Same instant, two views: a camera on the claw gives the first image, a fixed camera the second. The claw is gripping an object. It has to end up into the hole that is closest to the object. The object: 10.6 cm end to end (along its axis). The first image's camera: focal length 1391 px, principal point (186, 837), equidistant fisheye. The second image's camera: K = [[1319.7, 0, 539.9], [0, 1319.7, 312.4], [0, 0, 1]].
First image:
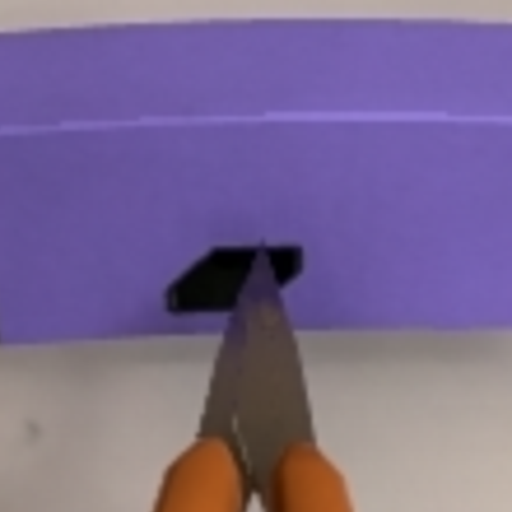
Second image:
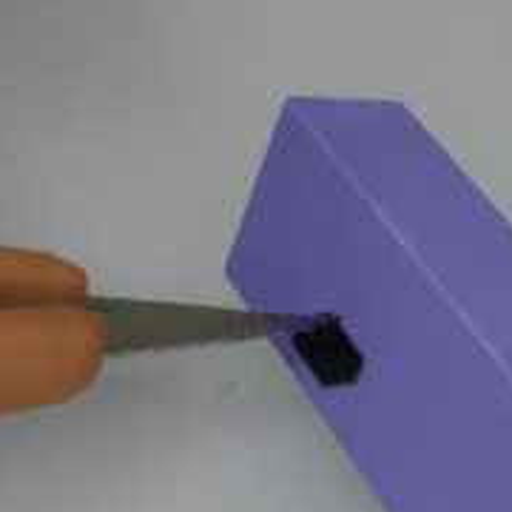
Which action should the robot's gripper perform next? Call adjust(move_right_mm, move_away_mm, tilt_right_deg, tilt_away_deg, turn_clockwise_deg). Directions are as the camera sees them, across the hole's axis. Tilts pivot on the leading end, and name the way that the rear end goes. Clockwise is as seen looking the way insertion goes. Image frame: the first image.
adjust(-2.7, 5.6, 6, 0, 0)
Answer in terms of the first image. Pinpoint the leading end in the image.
(260, 242)
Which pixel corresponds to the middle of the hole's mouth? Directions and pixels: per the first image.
(233, 279)
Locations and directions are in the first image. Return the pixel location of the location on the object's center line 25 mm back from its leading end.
(255, 454)
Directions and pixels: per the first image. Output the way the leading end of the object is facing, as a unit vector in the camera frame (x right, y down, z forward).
[0.05, -0.90, 0.43]
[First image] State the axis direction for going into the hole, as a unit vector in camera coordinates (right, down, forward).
[-0.06, -0.90, 0.43]
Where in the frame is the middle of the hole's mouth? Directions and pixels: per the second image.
(326, 350)
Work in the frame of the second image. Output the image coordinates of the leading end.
(340, 323)
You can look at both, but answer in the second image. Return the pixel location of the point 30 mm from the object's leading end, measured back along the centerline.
(52, 327)
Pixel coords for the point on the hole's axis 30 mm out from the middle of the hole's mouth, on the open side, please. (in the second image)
(59, 379)
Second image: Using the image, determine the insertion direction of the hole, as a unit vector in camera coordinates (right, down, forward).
[0.73, -0.07, 0.68]
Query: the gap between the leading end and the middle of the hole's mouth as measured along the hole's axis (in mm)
1.7 mm
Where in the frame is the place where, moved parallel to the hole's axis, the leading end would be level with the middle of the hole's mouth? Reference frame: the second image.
(353, 321)
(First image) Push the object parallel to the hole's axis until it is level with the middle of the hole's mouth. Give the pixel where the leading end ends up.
(258, 230)
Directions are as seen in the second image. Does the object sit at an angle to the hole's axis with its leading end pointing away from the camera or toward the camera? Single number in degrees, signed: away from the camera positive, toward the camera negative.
-4
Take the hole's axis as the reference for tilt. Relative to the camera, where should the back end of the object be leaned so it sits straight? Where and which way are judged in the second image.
Toward the camera
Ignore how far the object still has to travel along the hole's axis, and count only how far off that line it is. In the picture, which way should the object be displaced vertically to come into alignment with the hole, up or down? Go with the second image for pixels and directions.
Down
